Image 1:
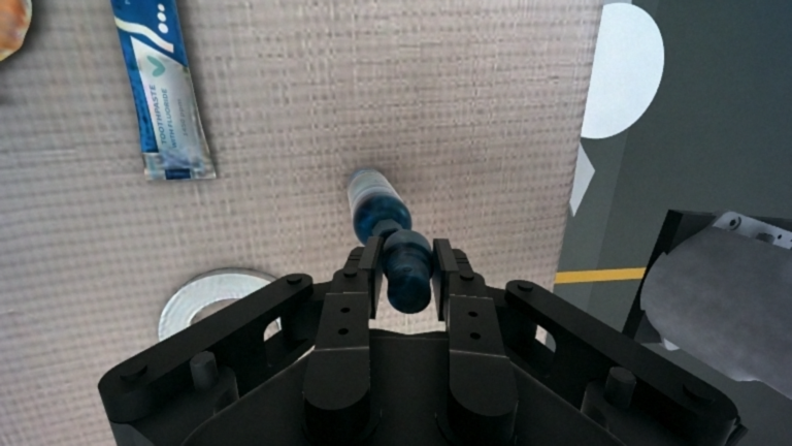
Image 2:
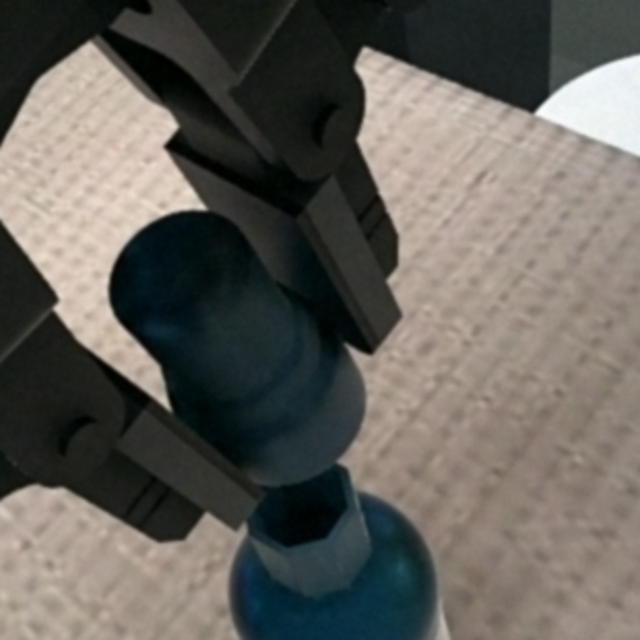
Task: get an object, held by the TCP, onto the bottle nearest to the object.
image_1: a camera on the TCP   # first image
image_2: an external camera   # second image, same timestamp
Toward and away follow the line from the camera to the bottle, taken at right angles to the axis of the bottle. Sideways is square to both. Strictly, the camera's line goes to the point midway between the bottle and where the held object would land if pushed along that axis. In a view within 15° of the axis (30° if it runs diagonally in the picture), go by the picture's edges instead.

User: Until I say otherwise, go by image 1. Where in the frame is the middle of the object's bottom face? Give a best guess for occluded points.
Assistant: (407, 251)
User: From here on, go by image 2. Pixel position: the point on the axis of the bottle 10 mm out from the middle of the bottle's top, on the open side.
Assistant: (287, 471)
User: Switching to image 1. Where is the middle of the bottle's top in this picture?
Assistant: (391, 244)
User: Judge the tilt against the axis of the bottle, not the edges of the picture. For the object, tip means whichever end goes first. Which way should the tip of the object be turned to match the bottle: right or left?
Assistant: Left
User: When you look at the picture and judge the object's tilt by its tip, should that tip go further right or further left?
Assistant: The tip should go further left.
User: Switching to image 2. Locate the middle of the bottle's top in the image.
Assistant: (298, 501)
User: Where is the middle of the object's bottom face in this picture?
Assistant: (286, 410)
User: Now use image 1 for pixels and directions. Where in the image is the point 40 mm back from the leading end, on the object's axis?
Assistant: (406, 292)
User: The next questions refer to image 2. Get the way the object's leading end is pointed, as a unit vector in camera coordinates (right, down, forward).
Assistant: [0.36, 0.39, 0.84]
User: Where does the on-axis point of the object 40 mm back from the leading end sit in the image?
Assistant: (171, 282)
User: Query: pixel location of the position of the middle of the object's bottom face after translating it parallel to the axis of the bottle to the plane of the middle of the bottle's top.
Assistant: (307, 468)
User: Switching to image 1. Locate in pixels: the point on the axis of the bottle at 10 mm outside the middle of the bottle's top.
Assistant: (394, 251)
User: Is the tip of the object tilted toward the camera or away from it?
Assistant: away
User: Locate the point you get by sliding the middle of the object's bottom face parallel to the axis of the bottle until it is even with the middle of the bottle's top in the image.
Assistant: (400, 238)
